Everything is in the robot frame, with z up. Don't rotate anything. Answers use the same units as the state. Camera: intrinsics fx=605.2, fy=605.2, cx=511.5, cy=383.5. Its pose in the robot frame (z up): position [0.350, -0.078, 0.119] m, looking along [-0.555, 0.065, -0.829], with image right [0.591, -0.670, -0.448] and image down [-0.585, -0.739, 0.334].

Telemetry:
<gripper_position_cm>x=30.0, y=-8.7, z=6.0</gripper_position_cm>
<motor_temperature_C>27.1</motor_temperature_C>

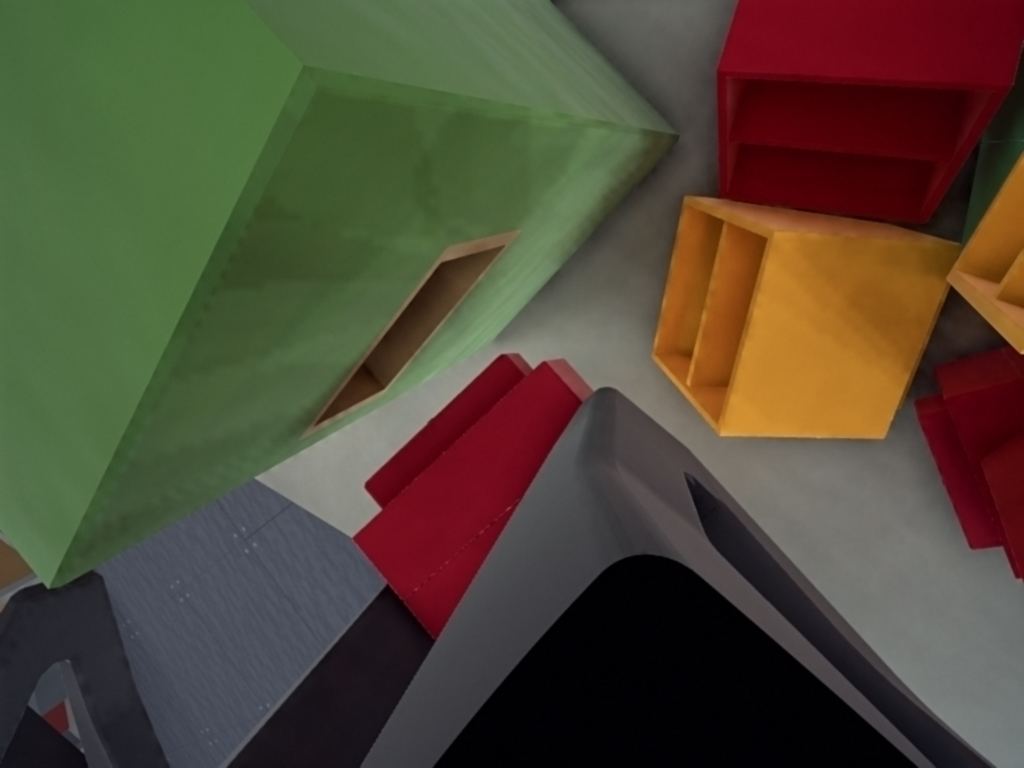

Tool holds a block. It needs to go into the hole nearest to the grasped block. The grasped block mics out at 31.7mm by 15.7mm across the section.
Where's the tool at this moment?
x=30.0, y=-8.7, z=6.0

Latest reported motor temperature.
27.1 C
